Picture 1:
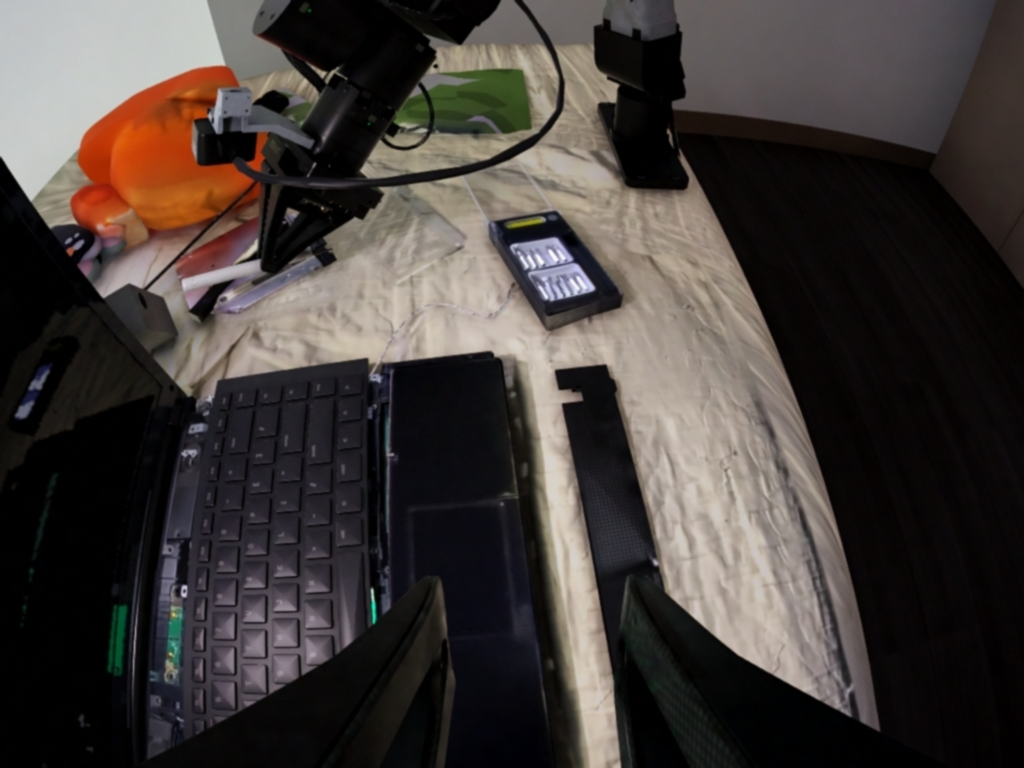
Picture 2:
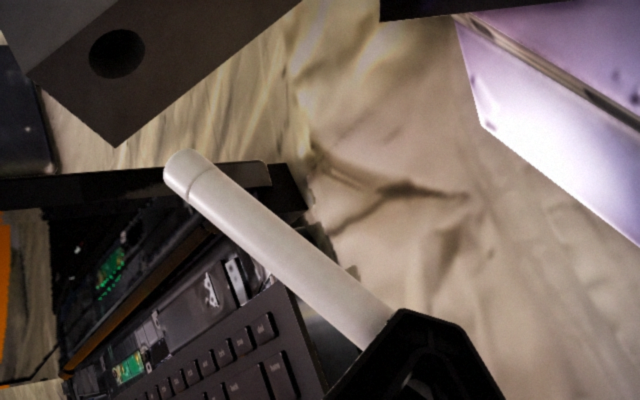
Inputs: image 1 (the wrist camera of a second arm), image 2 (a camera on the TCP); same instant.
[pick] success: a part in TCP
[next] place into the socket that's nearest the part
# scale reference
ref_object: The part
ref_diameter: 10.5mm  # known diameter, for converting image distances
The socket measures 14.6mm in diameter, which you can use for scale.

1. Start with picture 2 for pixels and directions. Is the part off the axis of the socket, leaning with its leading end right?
no
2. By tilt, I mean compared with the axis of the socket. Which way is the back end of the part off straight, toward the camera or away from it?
Away from the camera, by 7°.
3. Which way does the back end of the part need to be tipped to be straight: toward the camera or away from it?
The back end needs to be tipped toward the camera.
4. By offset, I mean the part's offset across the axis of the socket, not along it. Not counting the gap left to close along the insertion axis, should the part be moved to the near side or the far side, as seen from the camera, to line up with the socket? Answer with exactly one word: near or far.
near
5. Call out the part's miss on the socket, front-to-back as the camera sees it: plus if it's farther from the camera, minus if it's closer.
+6.7 mm
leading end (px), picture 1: (182, 286)
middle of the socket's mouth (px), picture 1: (142, 300)
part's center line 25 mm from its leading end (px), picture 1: (212, 277)
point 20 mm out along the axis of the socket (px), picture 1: (163, 288)
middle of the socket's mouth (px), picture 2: (117, 54)
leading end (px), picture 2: (177, 164)
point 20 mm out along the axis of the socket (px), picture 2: (147, 101)
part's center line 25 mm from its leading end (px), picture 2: (251, 225)
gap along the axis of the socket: 35.6 mm
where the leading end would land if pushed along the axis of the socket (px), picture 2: (121, 76)
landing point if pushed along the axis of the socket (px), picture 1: (144, 307)
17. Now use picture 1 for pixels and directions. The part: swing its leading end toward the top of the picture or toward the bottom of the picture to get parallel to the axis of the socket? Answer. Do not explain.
down
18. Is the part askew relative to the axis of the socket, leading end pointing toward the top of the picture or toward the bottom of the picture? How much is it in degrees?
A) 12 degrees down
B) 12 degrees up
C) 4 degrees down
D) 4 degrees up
B
